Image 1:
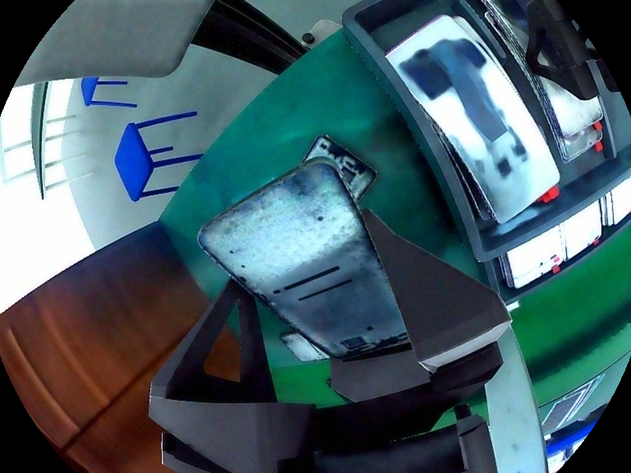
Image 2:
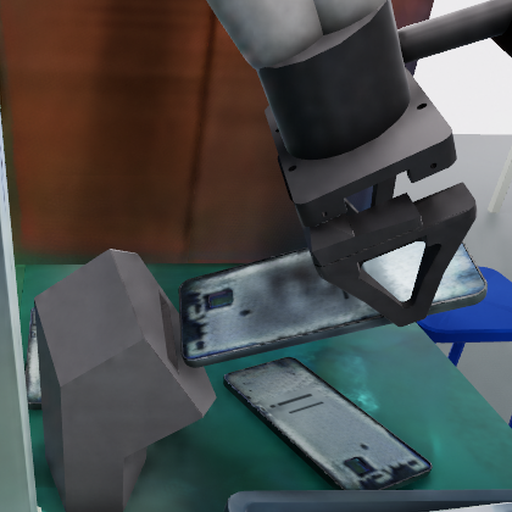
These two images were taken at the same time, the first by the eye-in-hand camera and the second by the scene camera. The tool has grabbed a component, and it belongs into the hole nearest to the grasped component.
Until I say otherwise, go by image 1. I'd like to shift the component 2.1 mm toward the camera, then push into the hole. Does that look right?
No. Swing the component's back end 16° down in the image, pivoting on its leading end. Twist it 9° clockwise, as seen from its back end. Then make that move, and slide it straight in.
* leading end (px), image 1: [375, 346]
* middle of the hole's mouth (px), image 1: [381, 349]
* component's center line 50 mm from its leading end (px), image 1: [354, 322]
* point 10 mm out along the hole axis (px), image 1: [376, 348]
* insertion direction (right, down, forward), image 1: [0.60, 0.47, 0.65]
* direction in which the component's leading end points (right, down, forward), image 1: [0.49, 0.69, 0.53]
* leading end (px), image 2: [181, 323]
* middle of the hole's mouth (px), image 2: [168, 329]
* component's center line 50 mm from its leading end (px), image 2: [261, 303]
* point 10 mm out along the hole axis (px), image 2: [182, 321]
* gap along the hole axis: 8.3 mm
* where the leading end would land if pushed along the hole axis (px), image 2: [169, 330]
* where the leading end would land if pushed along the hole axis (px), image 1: [379, 347]
